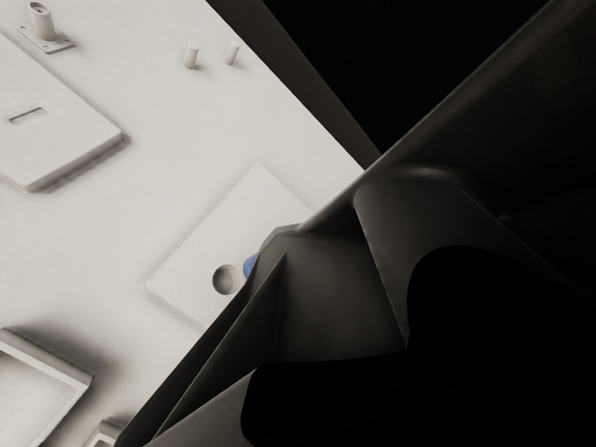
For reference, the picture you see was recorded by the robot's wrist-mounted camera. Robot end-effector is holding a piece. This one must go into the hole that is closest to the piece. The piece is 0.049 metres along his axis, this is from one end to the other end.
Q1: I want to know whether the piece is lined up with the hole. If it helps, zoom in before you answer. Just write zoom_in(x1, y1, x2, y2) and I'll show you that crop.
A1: zoom_in(190, 240, 290, 340)
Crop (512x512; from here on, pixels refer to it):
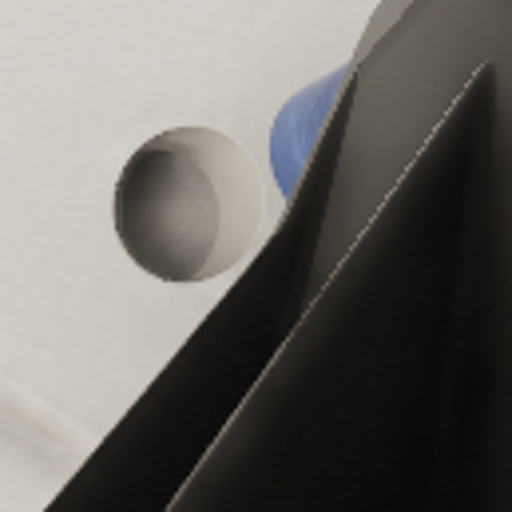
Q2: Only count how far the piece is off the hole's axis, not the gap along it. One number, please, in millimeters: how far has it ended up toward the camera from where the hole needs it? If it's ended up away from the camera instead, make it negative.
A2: -11 mm
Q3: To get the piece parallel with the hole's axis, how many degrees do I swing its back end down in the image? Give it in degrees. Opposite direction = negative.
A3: 1
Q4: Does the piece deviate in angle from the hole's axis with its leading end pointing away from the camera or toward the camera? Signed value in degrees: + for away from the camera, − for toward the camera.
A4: 1
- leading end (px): (335, 155)
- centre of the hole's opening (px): (191, 202)
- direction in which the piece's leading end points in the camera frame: [-0.54, 0.33, 0.77]
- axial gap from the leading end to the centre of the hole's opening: 1.4 cm
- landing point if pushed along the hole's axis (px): (287, 174)
